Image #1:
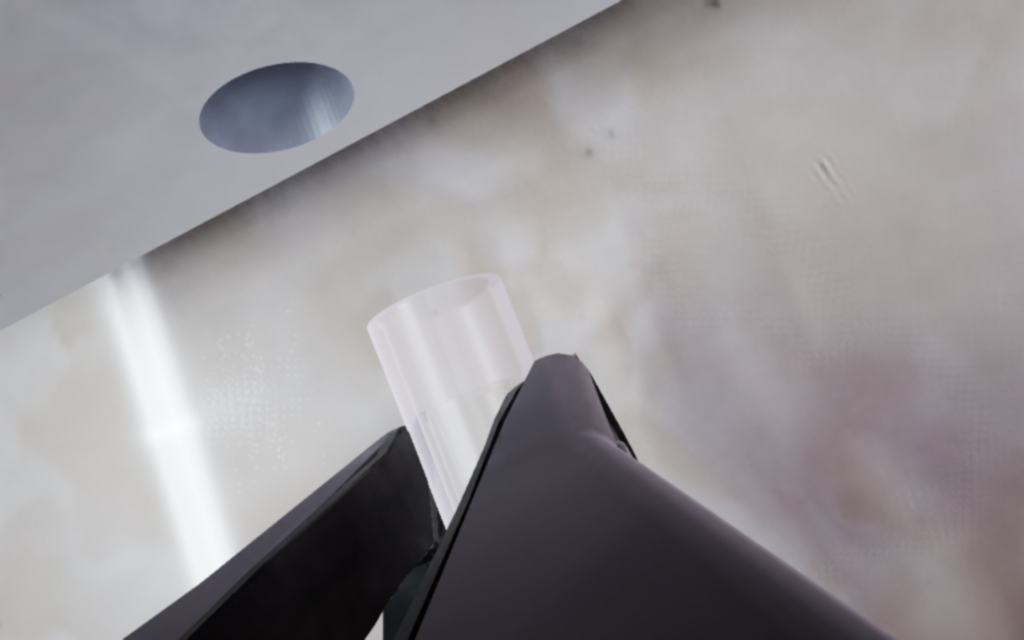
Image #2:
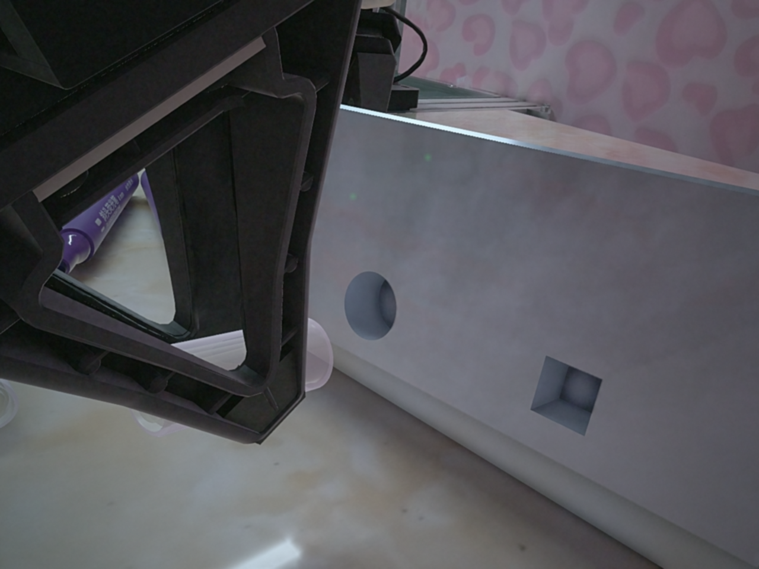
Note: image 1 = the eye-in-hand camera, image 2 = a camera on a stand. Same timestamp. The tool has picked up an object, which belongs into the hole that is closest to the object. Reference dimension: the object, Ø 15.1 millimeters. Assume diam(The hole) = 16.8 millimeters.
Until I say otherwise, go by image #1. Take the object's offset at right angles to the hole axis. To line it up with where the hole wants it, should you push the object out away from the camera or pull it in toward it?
Pull in
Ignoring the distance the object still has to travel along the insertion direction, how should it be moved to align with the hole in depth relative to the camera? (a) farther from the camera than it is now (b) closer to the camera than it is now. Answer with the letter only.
b
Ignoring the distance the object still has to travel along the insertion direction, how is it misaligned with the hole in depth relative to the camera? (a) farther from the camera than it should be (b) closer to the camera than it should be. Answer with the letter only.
a
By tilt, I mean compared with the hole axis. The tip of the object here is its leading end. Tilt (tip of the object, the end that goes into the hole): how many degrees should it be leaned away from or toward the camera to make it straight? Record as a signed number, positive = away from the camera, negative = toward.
4°
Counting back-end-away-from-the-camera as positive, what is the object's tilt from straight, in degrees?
4 degrees
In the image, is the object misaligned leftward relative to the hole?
No
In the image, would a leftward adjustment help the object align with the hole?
Yes
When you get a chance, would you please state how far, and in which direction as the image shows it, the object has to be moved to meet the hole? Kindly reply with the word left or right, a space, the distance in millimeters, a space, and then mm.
left 8.8 mm
